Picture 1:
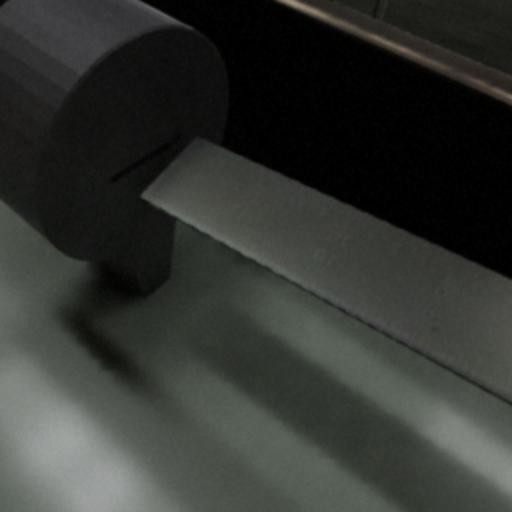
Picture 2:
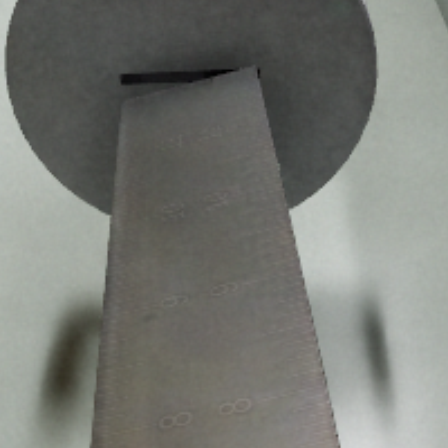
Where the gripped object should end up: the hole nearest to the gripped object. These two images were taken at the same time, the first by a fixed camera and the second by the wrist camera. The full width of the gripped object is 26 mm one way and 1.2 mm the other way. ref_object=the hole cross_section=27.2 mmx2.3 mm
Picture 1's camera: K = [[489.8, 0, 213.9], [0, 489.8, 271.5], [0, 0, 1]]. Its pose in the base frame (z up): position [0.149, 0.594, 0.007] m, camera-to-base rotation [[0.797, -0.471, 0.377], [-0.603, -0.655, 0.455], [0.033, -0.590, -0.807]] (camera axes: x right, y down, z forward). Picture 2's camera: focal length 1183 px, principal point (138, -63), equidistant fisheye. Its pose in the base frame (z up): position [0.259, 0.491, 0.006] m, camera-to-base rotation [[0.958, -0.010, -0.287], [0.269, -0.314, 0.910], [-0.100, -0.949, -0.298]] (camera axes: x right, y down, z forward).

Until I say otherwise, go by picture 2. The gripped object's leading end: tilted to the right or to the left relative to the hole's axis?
Left
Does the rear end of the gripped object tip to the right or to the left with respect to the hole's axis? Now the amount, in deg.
Right, 4°
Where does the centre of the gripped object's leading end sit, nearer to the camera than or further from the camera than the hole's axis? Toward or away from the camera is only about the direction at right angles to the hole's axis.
Nearer
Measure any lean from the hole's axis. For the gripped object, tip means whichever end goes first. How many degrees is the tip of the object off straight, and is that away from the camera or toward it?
5°, away from the camera
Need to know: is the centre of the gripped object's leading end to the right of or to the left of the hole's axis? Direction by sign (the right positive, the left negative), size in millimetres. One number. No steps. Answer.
0
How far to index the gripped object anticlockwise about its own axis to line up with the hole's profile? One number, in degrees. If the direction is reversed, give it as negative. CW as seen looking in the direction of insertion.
-11
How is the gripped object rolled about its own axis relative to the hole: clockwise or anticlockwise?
Anticlockwise
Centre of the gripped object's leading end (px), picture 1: (169, 166)
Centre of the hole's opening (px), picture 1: (147, 158)
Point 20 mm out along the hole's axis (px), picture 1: (197, 192)
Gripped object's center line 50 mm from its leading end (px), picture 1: (326, 245)
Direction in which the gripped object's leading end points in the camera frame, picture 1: [-0.79, -0.46, 0.40]
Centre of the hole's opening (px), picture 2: (189, 76)
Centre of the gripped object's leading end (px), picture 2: (188, 86)
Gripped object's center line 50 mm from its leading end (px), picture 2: (196, 204)
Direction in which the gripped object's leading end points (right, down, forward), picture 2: [0.02, -0.23, 0.97]
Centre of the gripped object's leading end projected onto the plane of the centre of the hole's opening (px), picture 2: (191, 66)
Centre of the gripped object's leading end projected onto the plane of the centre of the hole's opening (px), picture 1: (147, 152)
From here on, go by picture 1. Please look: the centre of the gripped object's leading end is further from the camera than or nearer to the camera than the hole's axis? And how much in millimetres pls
Nearer, 1 mm
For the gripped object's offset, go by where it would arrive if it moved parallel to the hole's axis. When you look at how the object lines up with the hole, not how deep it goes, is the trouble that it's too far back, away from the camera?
No
